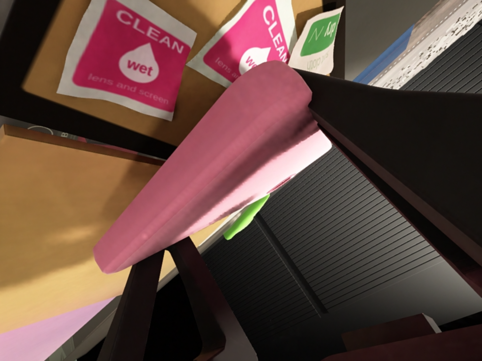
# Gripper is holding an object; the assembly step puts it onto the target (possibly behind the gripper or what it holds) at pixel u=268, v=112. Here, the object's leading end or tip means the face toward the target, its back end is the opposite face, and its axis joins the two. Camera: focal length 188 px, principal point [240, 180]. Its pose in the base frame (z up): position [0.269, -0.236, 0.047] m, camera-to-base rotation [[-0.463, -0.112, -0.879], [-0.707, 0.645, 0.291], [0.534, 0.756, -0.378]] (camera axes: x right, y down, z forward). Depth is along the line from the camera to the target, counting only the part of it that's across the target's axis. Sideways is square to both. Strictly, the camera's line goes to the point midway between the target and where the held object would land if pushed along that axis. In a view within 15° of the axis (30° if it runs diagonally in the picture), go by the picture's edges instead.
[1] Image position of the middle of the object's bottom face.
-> [258, 170]
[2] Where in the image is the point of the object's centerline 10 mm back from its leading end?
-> [268, 183]
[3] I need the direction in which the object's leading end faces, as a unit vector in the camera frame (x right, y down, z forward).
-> [-0.56, -0.81, 0.20]
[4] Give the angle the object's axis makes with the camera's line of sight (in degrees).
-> 79
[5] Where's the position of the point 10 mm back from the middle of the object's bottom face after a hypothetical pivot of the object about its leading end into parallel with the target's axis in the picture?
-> [268, 183]
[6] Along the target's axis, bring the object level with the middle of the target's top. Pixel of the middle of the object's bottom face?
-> [241, 148]
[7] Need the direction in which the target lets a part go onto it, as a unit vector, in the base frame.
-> [0.00, 0.00, -1.00]
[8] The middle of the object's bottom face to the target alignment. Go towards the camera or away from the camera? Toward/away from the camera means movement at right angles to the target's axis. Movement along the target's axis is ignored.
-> towards
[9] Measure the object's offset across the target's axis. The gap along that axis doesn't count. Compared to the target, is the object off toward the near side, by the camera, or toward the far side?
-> Toward the far side, 9.7 mm.
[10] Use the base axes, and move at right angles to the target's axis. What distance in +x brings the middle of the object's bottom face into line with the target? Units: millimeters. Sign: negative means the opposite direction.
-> 7.6
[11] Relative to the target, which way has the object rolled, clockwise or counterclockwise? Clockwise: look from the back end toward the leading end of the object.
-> counterclockwise
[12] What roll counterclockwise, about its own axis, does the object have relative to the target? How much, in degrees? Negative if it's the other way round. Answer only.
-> 7
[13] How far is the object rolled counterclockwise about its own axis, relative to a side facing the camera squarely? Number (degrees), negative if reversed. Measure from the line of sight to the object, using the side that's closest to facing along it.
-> 19
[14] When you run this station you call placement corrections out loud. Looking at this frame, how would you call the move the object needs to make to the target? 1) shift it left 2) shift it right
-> 2
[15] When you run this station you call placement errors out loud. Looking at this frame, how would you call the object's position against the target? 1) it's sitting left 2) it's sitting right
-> 1
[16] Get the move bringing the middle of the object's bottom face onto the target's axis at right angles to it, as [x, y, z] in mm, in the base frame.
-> [7.6, -26.8, 0.0]
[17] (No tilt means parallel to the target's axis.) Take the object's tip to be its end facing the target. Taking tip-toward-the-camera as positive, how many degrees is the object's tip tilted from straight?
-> 10 degrees
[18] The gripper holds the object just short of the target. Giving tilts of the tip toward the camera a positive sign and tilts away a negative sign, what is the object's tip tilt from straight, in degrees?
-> +10°
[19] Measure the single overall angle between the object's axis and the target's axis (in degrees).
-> 11
